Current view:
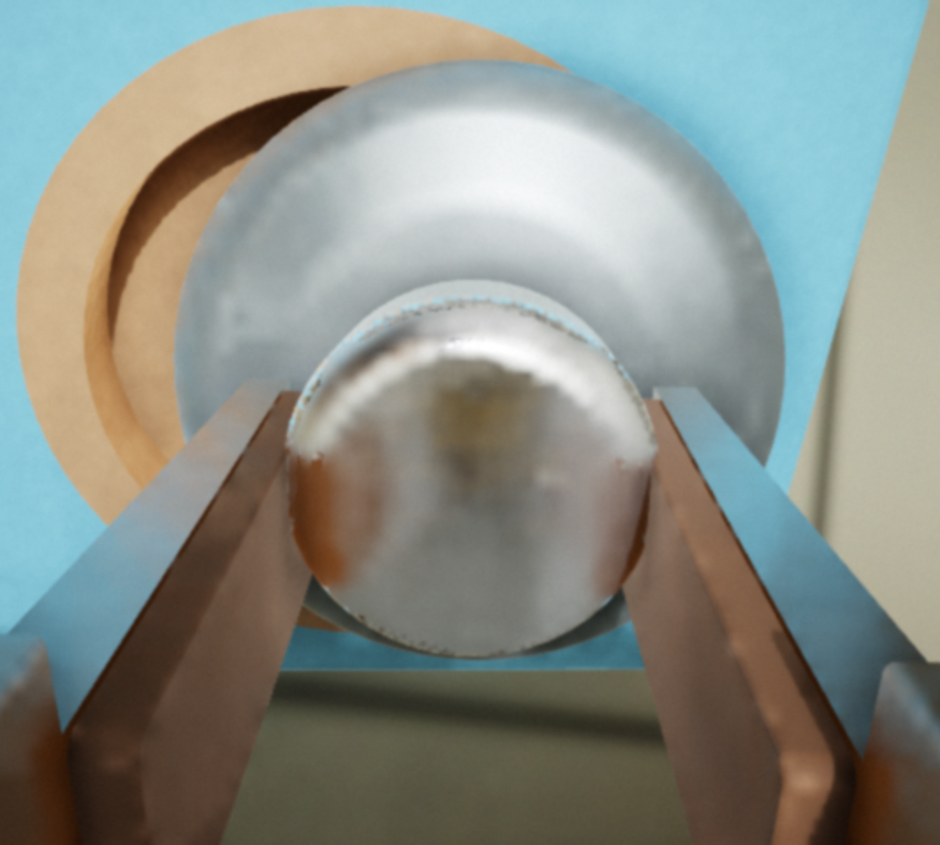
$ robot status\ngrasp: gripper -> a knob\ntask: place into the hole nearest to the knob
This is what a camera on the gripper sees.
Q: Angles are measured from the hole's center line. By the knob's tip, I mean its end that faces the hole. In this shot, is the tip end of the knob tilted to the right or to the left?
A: It's tilted to the right.

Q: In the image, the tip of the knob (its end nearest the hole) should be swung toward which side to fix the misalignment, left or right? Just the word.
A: left

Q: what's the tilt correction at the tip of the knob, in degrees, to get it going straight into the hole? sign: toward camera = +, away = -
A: +15.6°

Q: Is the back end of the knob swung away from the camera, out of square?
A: No

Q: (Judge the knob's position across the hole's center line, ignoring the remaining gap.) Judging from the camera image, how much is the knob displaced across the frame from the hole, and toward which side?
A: 12.4 mm toward the right

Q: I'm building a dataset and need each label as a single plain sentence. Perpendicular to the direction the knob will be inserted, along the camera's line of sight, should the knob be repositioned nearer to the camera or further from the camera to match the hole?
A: It should be repositioned further from the camera.

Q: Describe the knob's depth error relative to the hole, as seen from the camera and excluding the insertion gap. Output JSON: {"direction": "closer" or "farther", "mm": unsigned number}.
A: {"direction": "closer", "mm": 3.9}
